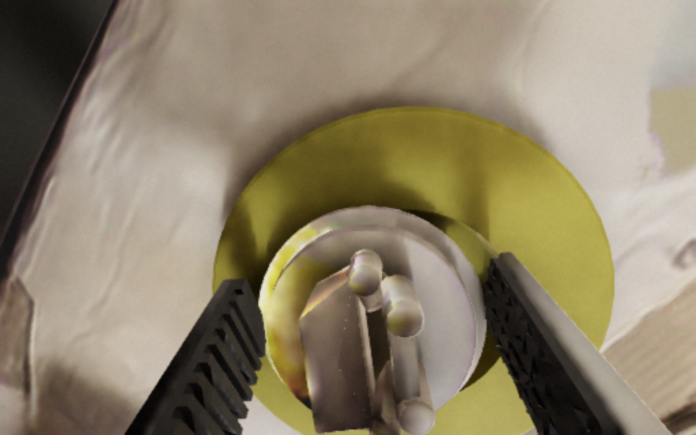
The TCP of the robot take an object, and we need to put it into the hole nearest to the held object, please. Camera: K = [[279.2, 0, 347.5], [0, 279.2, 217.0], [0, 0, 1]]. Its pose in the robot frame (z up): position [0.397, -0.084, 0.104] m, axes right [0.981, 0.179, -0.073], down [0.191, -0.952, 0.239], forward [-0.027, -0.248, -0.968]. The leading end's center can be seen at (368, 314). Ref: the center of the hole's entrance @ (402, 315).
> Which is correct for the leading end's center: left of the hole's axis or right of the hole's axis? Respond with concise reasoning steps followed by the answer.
Leading end at (368, 314), hole at (402, 315)
Gap along the axis ≈ 5.2 mm
Pushed straight in, it lands at (368, 305)
Its miss has a component of 32.3 px left
Scale that way ≈ 3.06 px/mm
Offset = 32.3 / 3.06 = 10.6 mm
=> Left
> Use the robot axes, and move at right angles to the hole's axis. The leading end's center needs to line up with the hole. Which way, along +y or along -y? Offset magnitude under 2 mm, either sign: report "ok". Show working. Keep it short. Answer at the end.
Move right ≈ 10.6 mm, along [0.96, 0.30, 0.00]
Move farther from the camera ≈ 4.7 mm, along [0.30, -0.96, 0.00]
y: 10.6 × 0.3 + 4.7 × -0.96 = -1.3 mm
=> ok
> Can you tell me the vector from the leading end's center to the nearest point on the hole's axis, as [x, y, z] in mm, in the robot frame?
[11.5, -1.3, 0.0]
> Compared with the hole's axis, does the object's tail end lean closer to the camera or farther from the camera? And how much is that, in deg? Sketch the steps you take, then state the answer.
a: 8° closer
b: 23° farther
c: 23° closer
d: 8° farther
Leading end at (368, 314)
20 mm back along its center line: (367, 351)
If it were straight, that would be at (368, 361)
The difference has a component of 10.2 px closer to the camera
At about 3.57 px/mm, that's 10.2 / 3.57 = 2.9 mm
Its tail end leans asin(2.9 / 20) = 8° that way, so its leading end points farther from the camera
=> a
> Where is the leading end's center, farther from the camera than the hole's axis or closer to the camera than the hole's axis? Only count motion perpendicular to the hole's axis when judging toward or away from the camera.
Closer
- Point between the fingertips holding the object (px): (365, 298)
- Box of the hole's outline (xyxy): [295, 210, 516, 404]
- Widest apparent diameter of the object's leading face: 219 px
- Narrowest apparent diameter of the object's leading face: 207 px
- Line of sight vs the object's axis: 25°
